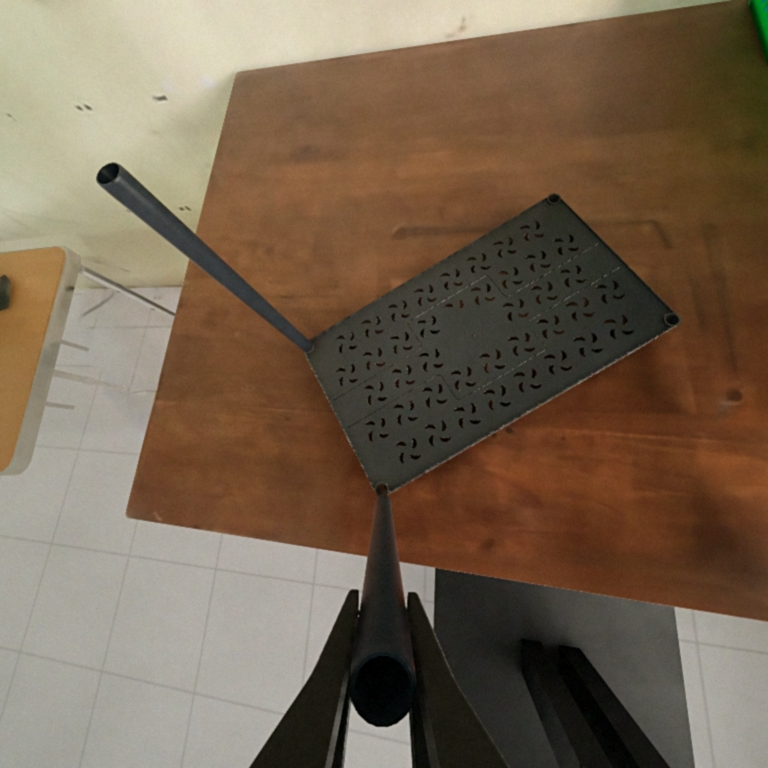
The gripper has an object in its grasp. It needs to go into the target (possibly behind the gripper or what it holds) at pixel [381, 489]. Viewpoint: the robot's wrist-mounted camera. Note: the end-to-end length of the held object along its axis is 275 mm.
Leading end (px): (383, 499)
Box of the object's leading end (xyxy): [377, 493, 388, 505]
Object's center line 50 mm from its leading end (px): (383, 507)
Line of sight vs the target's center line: 11.2°
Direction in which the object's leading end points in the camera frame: [0.00, 0.21, 0.98]
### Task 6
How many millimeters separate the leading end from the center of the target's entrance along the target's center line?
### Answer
Can't tell exactly from nearly end-on: roughly 0 to 18 mm. A side view would help.
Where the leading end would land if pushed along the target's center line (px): (383, 499)
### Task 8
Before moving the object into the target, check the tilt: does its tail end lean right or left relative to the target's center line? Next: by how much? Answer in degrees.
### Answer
Right, 9.4°
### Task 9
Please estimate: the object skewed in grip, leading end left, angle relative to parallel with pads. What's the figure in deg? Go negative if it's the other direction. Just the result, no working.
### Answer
-0.2
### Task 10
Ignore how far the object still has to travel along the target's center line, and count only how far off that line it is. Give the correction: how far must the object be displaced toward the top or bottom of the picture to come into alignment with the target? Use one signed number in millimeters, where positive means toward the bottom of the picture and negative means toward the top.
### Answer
-10 mm
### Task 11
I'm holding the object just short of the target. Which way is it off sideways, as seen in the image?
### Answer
Right.
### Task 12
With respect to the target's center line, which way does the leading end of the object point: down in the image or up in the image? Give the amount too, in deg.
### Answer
Up, 1.4°
